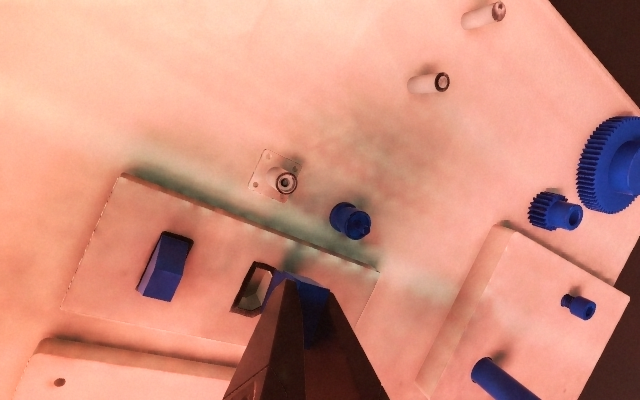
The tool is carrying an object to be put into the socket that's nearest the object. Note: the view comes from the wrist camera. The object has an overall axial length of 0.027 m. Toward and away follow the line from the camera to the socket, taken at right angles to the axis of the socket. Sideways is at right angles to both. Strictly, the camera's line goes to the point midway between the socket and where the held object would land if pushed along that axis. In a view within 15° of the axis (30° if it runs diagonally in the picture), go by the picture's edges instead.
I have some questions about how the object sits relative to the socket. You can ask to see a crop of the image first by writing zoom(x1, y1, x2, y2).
zoom(200, 240, 330, 370)
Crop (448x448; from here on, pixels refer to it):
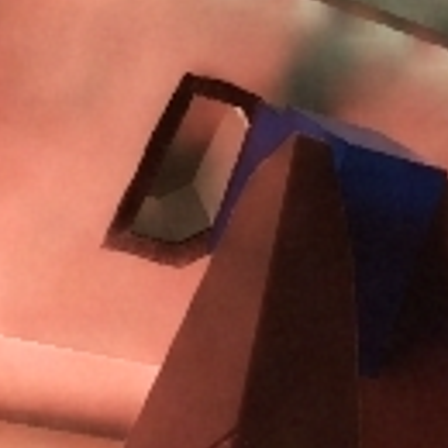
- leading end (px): (265, 182)
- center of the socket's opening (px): (198, 174)
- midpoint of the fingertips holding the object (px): (337, 175)
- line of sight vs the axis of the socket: 30°
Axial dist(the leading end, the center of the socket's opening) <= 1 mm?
no
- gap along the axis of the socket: 5.3 mm
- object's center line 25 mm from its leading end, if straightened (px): (335, 301)
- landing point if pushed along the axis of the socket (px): (253, 161)
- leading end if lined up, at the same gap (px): (209, 195)
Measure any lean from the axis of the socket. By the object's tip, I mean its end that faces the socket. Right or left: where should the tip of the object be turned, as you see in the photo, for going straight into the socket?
right
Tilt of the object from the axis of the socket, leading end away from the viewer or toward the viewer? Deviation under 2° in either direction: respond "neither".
away
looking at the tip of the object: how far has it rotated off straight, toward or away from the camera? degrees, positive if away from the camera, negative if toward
+7°
